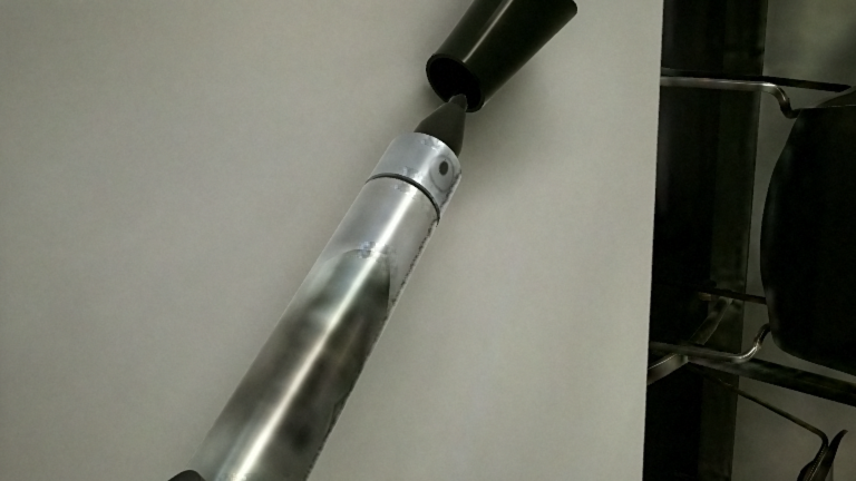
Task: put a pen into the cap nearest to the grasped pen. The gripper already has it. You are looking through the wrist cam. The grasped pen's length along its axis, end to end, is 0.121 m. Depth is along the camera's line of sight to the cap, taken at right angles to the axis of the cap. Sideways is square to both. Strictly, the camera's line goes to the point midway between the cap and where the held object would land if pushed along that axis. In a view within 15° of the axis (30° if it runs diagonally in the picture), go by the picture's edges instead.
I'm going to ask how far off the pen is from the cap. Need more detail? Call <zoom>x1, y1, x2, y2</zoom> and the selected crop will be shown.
<zoom>360, 20, 540, 200</zoom>
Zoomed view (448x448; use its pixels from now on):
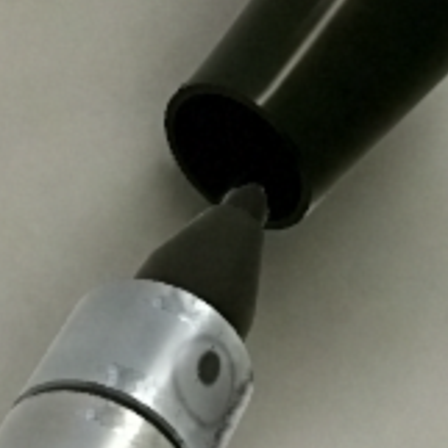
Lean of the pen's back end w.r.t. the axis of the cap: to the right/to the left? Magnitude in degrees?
8 degrees right
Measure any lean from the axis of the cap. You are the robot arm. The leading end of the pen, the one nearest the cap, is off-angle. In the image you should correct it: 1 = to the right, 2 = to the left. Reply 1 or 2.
1
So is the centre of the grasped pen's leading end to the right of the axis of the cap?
yes
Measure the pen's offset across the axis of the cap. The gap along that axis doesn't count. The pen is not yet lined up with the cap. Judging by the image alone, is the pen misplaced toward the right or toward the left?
Toward the right
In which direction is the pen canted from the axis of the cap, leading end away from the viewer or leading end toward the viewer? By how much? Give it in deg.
16 degrees away
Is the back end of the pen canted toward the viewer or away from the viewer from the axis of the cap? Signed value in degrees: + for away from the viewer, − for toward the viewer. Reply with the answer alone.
-16
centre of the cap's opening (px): (237,158)
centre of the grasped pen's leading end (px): (256,188)
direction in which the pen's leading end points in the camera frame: [0.35, -0.69, 0.63]
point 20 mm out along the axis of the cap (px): (100,303)
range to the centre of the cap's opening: 15.9 cm
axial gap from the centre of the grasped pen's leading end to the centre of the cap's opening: 1.2 mm
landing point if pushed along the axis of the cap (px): (264,180)
